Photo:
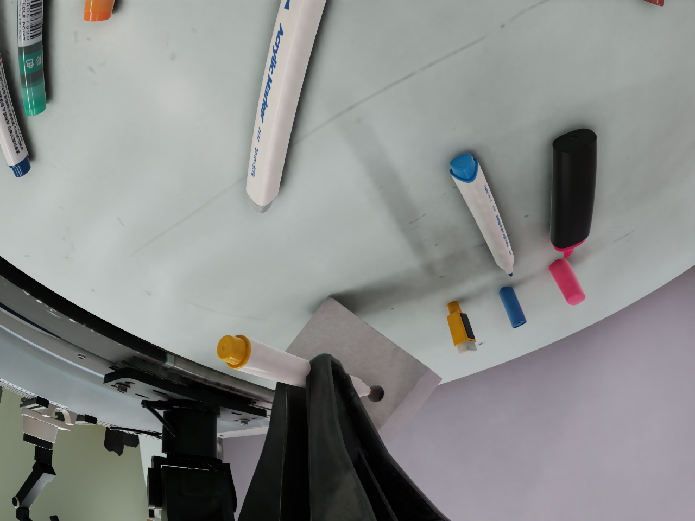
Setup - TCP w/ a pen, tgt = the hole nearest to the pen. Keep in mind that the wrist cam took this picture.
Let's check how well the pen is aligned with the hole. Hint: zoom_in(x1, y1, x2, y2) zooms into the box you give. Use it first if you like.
zoom_in(330, 350, 430, 450)
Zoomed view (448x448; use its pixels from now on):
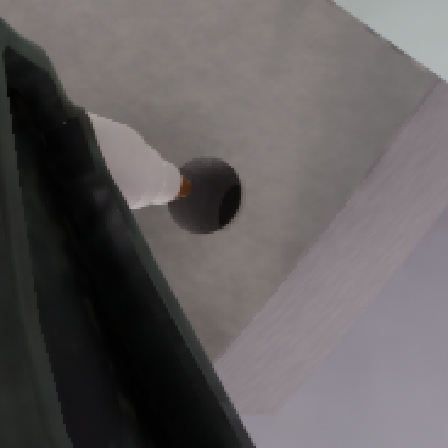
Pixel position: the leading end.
(183, 187)
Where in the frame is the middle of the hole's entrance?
(204, 195)
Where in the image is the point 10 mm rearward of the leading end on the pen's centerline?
(142, 177)
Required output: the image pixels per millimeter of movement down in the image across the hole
8.8
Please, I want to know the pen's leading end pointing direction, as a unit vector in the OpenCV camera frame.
[0.47, 0.45, 0.76]
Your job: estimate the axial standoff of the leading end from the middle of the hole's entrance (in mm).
10 mm
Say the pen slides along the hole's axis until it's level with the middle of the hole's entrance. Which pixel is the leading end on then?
(221, 201)
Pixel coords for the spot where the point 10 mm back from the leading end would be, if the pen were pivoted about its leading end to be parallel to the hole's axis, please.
(141, 172)
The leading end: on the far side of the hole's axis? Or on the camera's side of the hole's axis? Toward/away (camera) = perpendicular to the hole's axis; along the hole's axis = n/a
camera's side
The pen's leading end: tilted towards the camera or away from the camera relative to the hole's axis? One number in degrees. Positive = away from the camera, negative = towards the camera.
1.6
